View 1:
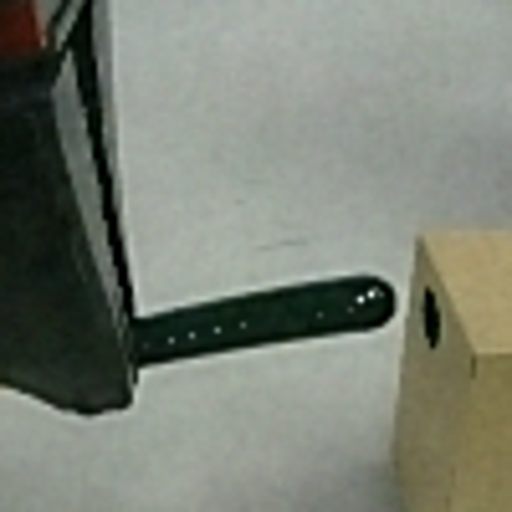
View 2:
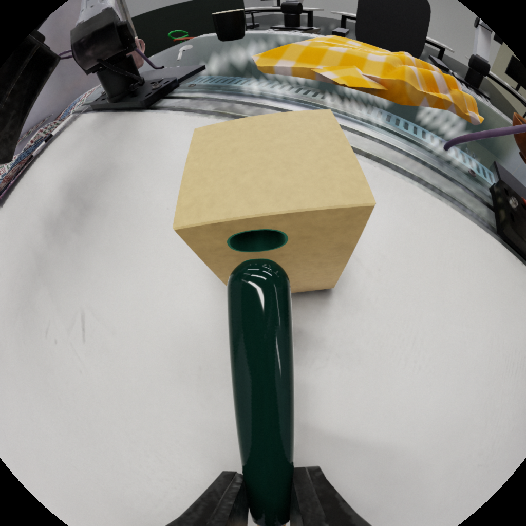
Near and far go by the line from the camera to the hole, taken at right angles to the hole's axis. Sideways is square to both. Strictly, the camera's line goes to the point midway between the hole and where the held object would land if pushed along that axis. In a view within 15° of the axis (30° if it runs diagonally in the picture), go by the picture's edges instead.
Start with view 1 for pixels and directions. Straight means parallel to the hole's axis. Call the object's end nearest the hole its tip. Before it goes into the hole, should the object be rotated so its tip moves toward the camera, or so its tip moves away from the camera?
It should be rotated so its tip moves away from the camera.

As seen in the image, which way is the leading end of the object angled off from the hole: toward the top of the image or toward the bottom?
top

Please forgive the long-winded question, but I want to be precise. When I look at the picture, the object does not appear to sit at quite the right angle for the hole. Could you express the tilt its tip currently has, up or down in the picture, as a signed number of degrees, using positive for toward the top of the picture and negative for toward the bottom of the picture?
+6°

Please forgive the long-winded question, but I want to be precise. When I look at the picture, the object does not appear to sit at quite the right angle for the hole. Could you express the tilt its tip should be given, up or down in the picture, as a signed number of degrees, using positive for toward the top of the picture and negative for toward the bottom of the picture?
-6°

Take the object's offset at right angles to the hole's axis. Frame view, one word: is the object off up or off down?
up

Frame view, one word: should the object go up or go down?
down

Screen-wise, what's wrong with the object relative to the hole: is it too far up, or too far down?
It's too far up on the screen.

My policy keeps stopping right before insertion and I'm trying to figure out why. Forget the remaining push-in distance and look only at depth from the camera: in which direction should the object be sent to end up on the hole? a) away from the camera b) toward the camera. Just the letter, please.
a

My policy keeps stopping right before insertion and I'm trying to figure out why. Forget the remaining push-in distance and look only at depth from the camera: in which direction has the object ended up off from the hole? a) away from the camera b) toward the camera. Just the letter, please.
b

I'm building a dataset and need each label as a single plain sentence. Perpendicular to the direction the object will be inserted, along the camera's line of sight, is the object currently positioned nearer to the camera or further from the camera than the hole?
It is positioned nearer to the camera.
